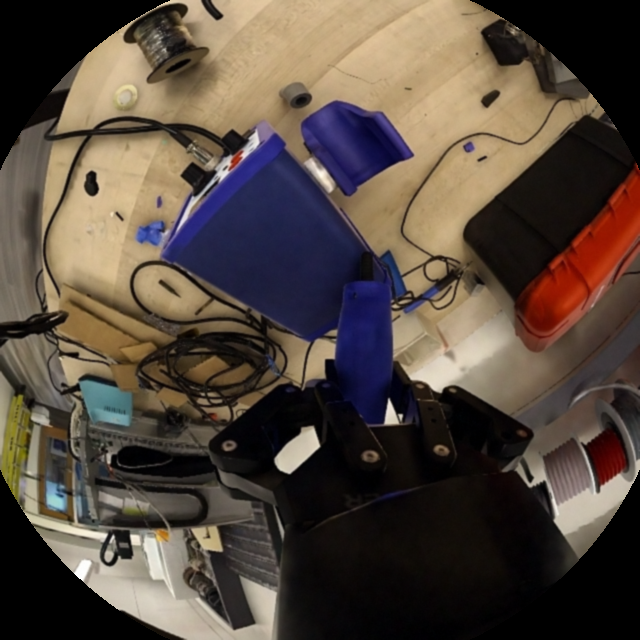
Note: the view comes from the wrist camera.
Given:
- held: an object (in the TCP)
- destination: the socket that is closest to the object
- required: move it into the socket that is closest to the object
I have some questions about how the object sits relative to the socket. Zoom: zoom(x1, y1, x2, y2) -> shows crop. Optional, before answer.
zoom(130, 30, 460, 360)
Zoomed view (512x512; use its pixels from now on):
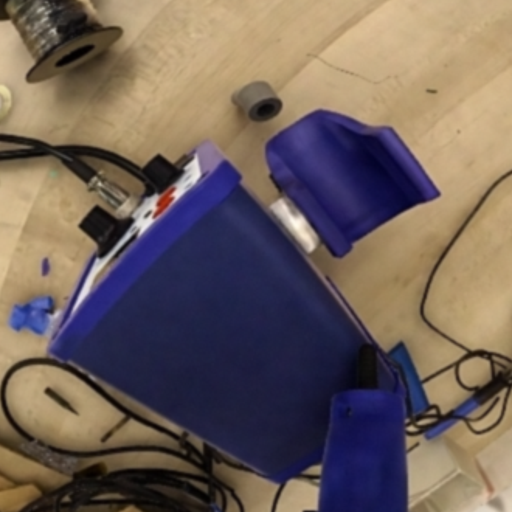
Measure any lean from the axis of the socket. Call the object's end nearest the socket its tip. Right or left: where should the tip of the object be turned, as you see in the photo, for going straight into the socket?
left
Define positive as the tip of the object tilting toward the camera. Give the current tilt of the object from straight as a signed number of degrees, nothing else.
-21
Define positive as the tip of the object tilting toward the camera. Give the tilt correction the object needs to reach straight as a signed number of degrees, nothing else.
21
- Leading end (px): [367, 345]
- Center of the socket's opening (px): [265, 110]
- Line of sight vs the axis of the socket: 49°
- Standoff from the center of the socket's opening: 133.1 mm
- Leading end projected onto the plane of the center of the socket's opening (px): [253, 121]
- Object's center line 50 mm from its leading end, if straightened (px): [409, 449]
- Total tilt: 29°
